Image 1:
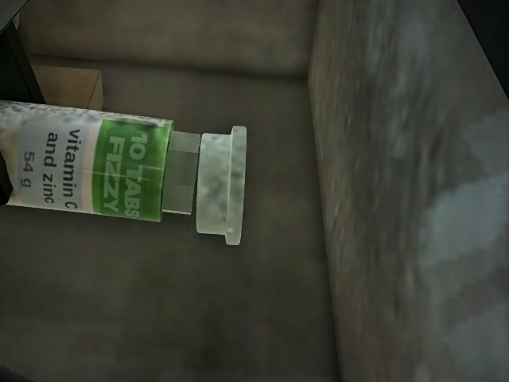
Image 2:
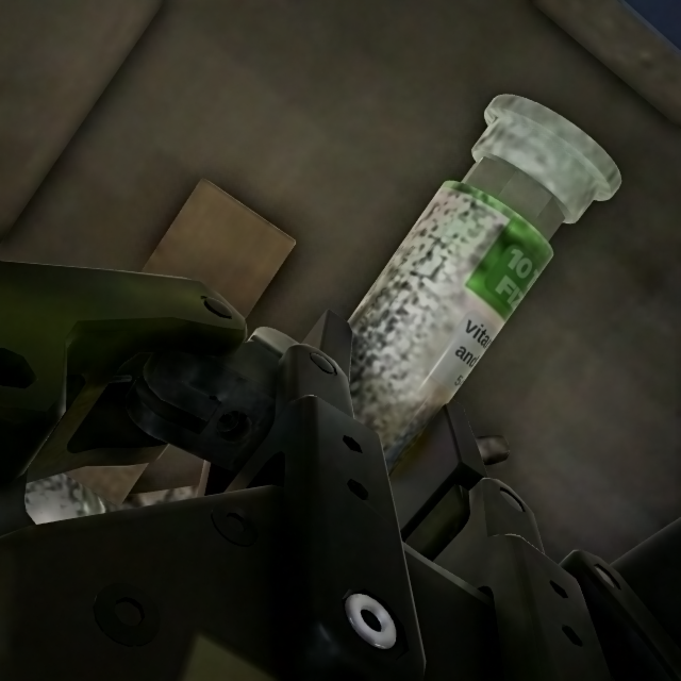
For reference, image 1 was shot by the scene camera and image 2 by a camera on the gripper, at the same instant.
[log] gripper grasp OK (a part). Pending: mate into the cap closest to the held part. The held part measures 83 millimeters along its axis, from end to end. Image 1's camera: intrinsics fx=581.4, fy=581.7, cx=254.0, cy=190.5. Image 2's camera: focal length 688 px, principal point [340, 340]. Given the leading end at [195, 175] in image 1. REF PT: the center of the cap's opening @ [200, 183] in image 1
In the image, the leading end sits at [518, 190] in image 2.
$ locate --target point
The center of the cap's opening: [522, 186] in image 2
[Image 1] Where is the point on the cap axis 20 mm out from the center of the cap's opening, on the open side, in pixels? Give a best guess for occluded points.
[130, 179]

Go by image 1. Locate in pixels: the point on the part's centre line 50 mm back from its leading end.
[16, 153]

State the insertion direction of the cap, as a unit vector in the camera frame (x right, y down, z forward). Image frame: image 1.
[1.00, 0.05, 0.04]

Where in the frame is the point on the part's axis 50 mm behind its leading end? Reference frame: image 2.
[387, 372]

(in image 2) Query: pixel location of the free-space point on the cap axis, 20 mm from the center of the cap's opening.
[468, 259]

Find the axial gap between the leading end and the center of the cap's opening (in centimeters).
0.15 cm

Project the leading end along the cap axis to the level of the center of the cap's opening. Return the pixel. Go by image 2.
[523, 184]

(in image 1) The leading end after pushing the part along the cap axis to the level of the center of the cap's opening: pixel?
[200, 175]

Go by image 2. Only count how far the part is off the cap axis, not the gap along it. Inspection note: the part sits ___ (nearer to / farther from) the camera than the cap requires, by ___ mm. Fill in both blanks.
Nearer to, 2.3 mm

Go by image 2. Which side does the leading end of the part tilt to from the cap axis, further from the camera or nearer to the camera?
further

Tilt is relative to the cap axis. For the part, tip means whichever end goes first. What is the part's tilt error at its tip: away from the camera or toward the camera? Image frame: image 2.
The tip is off by 5° away from the camera.

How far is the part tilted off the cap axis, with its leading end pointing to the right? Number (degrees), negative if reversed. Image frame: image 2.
-1

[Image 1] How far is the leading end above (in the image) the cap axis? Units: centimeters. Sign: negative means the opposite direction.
0.22

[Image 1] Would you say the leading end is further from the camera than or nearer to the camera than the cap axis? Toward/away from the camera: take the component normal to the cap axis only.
nearer
